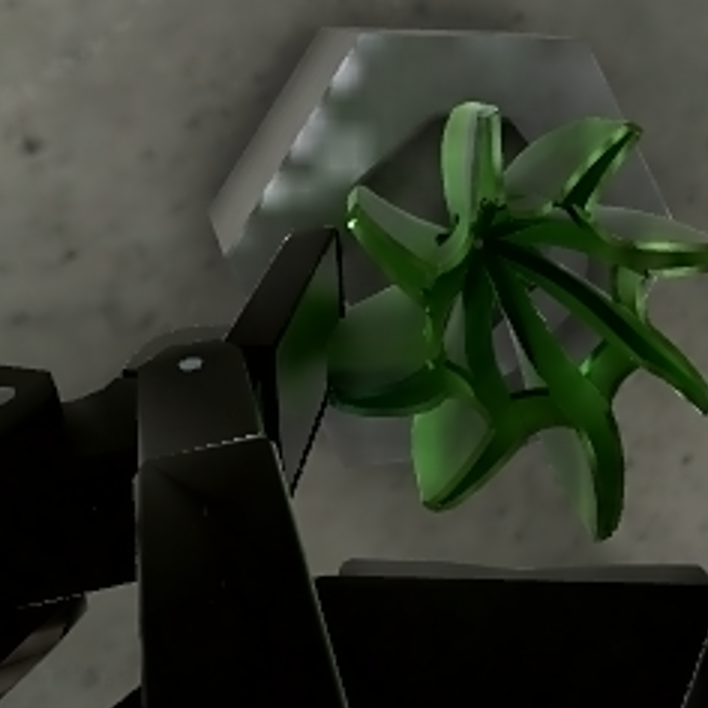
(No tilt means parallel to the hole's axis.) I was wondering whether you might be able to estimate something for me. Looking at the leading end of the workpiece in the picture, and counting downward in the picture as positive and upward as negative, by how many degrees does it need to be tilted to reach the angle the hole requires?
-2°

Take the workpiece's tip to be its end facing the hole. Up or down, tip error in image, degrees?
Down 2°

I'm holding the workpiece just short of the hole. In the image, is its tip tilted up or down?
Down

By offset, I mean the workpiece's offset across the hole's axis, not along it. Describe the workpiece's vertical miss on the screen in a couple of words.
Too far up

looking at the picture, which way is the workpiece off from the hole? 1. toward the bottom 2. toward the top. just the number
2

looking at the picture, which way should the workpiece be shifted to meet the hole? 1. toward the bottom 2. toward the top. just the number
1

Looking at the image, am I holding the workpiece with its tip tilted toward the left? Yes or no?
No

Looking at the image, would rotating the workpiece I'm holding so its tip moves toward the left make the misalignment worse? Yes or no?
No
